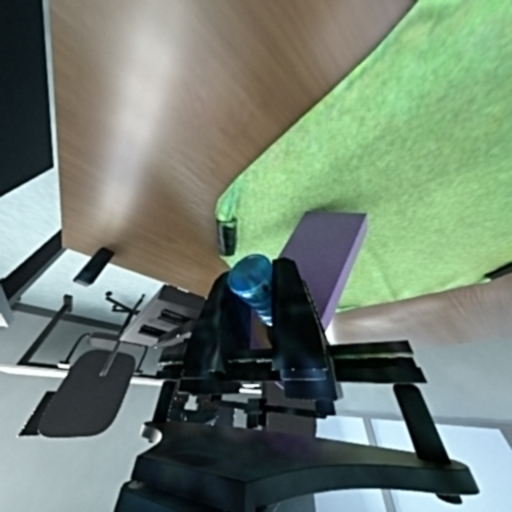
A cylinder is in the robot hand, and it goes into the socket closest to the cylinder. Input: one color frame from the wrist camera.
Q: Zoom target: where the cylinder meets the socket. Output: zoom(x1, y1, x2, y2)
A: zoom(210, 270, 340, 400)
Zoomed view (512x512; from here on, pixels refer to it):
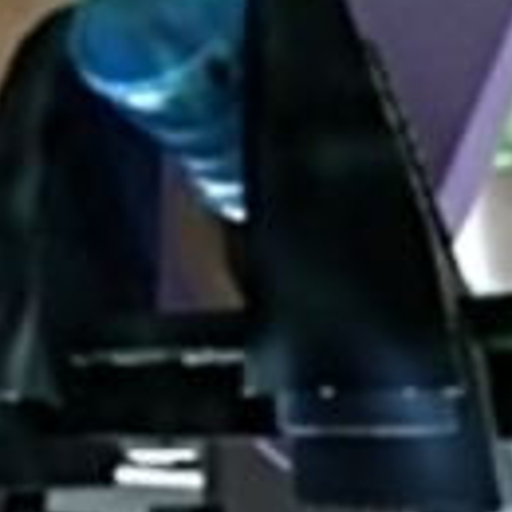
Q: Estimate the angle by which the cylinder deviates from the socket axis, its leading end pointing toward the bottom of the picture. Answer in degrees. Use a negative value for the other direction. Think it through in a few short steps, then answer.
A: Leading end at (256, 143)
30 mm back along its center line: (169, 29)
If it were straight, that would be at (168, 43)
The difference has a component of 14.5 px toward the top of the picture
At about 6.95 px/mm, that's 14.5 / 6.95 = 2.1 mm
Its rear end leans asin(2.1 / 30) = 4° that way, so its leading end points toward the bottom of the picture
Answer: +4
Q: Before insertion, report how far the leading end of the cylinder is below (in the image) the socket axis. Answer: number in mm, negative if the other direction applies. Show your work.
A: Leading end at (256, 143), socket at (272, 209)
Gap along the axis ≈ 10.4 mm
Pushed straight in, it lands at (279, 169)
Its miss has a component of 38.6 px toward the top of the picture
Scale that way ≈ 6.29 px/mm
Offset = 38.6 / 6.29 = 6.1 mm
Answer: -6.1
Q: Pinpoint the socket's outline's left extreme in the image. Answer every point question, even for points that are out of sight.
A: (192, 222)
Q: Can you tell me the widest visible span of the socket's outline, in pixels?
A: 182
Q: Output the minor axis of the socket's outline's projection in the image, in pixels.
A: 165
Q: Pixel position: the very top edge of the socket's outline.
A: (265, 128)
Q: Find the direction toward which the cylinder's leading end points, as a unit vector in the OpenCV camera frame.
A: [0.42, 0.65, 0.63]
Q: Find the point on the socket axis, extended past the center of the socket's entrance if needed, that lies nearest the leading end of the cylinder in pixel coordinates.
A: (247, 185)
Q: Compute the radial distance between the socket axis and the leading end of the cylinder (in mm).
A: 6.4
